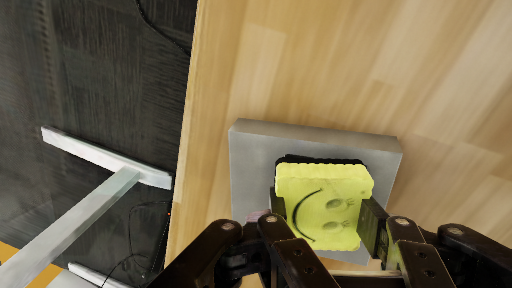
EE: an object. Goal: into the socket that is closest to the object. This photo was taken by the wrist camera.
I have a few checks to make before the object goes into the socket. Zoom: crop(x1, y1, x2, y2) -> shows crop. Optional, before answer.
crop(220, 70, 420, 270)
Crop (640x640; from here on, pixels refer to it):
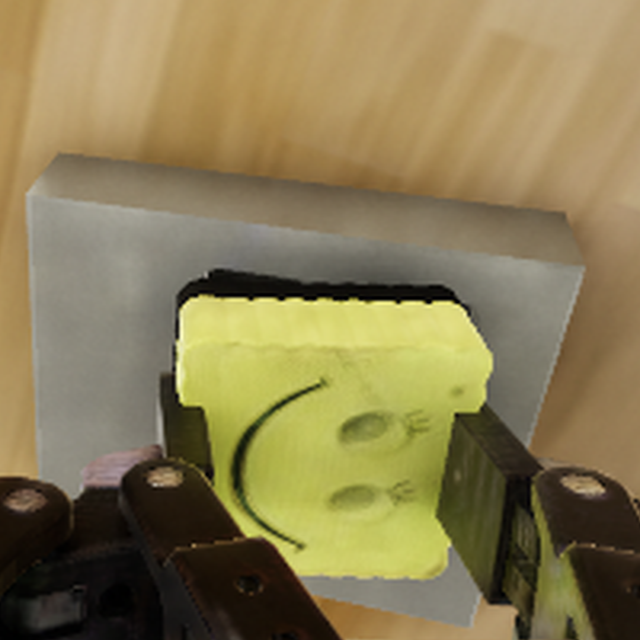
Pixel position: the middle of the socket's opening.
[319, 396]
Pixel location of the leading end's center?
[303, 397]
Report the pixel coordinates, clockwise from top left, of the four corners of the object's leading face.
[176, 276], [461, 283], [415, 505], [165, 497]
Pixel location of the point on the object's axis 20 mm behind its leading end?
[322, 467]
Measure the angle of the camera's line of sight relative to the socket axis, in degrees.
38°
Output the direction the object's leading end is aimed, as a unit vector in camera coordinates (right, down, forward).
[0.03, -0.43, 0.90]
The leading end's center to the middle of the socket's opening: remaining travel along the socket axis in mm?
13.1 mm
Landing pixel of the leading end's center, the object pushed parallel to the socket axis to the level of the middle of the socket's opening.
[308, 357]
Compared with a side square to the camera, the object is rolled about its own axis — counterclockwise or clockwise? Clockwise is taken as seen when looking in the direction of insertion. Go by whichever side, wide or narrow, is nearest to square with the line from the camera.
Clockwise
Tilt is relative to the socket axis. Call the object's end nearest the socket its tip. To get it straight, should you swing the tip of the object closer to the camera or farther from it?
closer
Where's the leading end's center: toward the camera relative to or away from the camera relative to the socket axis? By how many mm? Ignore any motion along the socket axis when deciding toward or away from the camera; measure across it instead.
Toward, 9.5 mm
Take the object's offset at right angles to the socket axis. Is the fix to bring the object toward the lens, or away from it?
Away from the lens, 9.5 mm.
